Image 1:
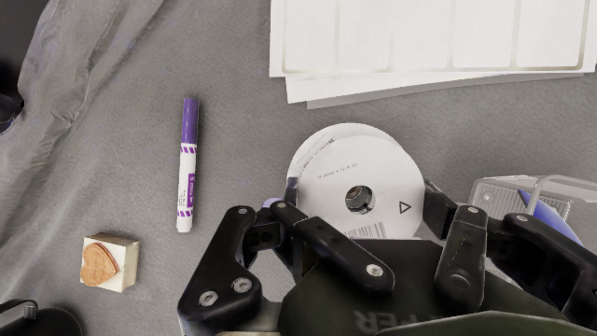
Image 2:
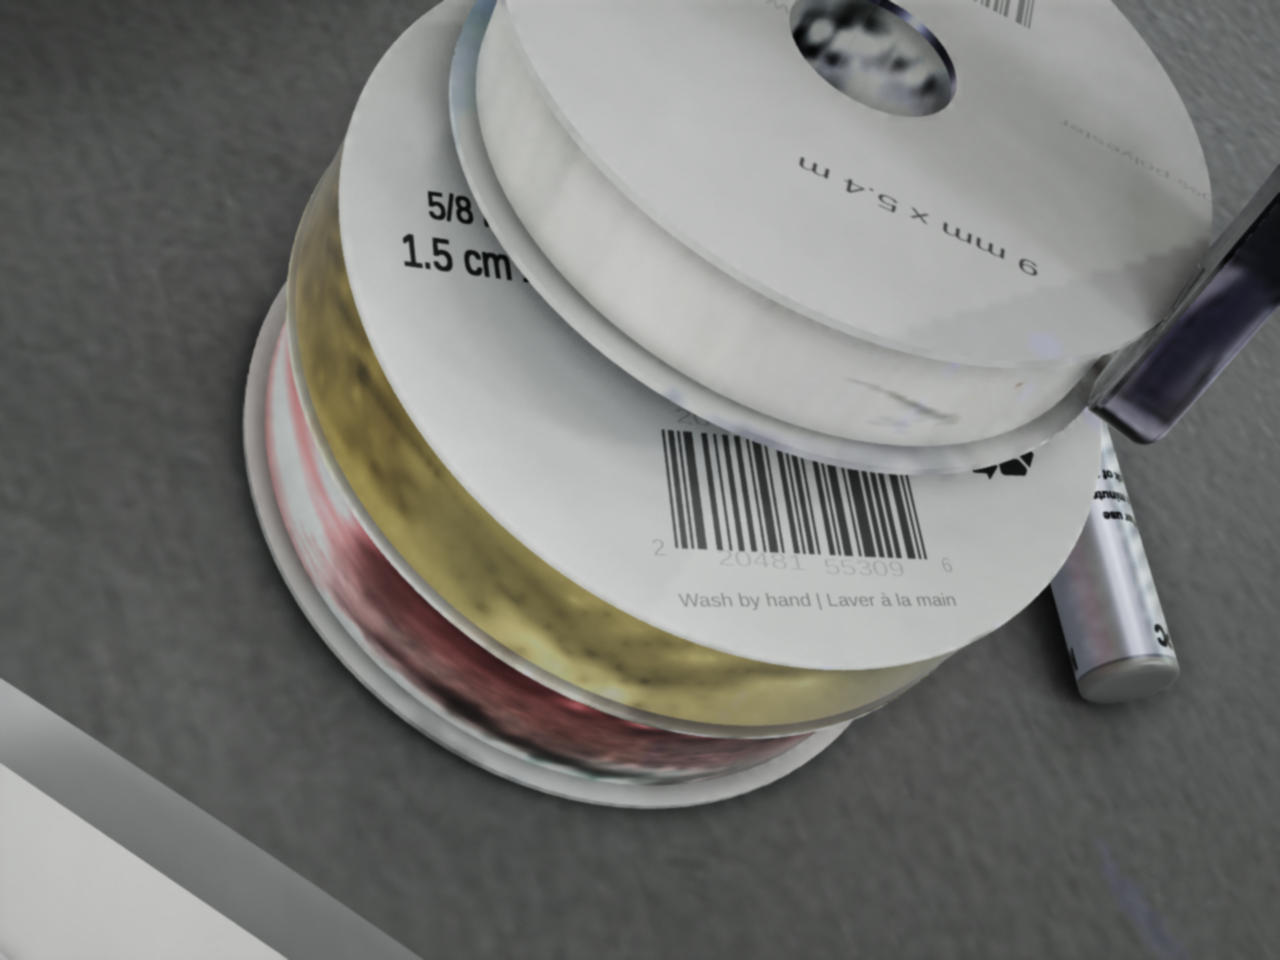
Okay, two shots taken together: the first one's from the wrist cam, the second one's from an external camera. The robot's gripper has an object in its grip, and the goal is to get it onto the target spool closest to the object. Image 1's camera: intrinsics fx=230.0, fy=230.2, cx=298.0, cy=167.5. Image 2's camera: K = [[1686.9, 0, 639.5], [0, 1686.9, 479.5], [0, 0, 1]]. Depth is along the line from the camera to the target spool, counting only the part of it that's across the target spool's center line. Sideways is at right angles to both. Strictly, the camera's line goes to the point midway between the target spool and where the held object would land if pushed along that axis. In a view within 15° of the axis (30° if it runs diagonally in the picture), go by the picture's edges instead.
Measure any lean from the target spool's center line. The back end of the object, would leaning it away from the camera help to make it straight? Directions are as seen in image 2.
No

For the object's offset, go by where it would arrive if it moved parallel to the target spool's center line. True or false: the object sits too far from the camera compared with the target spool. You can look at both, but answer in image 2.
True

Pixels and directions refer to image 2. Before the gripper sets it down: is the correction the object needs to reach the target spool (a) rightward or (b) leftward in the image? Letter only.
a

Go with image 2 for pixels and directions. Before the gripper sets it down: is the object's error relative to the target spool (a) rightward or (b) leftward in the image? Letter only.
b

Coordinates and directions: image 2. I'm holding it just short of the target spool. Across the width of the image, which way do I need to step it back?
To the right.

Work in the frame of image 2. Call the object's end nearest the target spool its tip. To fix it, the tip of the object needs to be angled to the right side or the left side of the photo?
It needs to be angled to the left side.

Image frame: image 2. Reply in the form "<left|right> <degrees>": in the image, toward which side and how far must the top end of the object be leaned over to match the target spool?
right 5
